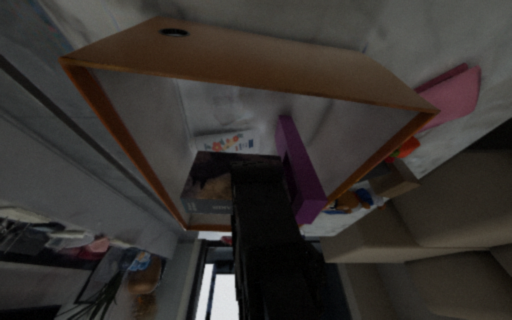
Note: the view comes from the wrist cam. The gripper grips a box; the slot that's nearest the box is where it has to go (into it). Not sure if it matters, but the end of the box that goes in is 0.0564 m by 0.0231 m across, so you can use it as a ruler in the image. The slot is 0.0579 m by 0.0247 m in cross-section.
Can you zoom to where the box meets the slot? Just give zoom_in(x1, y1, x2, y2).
zoom_in(150, 70, 340, 260)
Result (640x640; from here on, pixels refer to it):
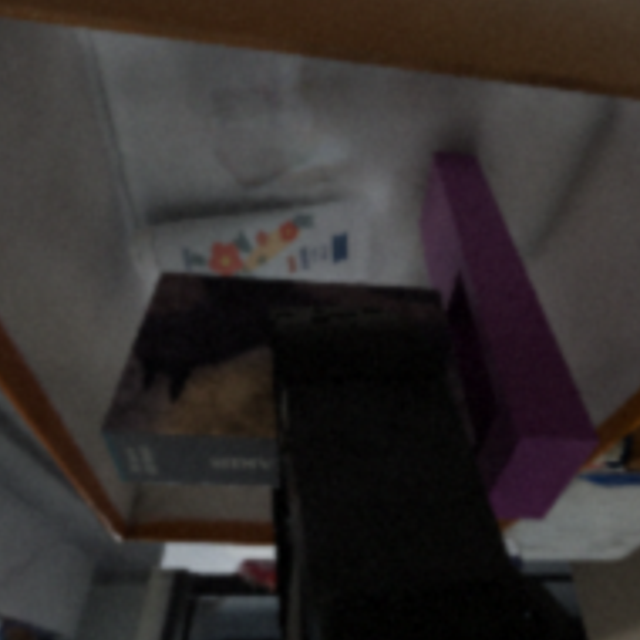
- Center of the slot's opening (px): [465, 357]
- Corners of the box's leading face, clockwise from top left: [440, 287], [477, 443], [454, 490], [426, 337]
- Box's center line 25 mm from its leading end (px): [362, 376]
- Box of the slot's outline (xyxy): [443, 267, 498, 465]
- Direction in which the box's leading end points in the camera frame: [0.99, 0.06, 0.10]
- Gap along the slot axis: 6.4 mm
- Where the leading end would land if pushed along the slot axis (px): [468, 381]
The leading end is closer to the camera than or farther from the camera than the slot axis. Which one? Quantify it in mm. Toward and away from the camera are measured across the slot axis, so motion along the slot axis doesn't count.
Unclear from this view: probably between 9.0 mm closer and 5.0 mm farther. I'd look again from closer, or from another side.
